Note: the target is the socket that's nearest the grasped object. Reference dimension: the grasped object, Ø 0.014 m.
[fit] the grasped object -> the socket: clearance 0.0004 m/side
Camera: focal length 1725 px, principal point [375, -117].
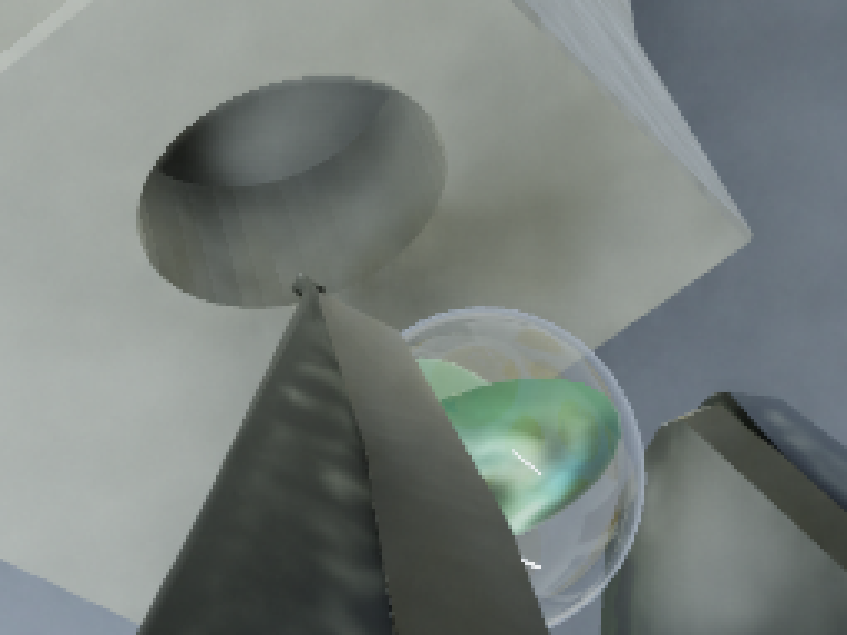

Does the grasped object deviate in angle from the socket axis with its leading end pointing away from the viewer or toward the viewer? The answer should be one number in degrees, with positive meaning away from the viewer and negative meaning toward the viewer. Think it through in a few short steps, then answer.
Leading end at [441, 341]
10 mm back along its center line: [508, 528]
If it were straight, that would be at [509, 520]
The difference has a component of 7.7 px away from the viewer
At about 12.68 px/mm, that's 7.7 / 12.68 = 0.6 mm
Its tail end leans asin(0.6 / 10) = 3° that way, so its leading end points toward the viewer
Answer: -3
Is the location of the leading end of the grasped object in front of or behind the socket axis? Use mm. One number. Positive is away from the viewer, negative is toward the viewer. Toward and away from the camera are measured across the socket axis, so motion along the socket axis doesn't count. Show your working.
Leading end at [441, 341], socket at [295, 197]
Gap along the axis ≈ 4.6 mm
Pushed straight in, it lands at [414, 269]
Its miss has a component of 108.9 px away from the viewer
Scale that way ≈ 13.79 px/mm
Offset = 108.9 / 13.79 = 7.9 mm
Answer: 7.9
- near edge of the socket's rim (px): [254, 89]
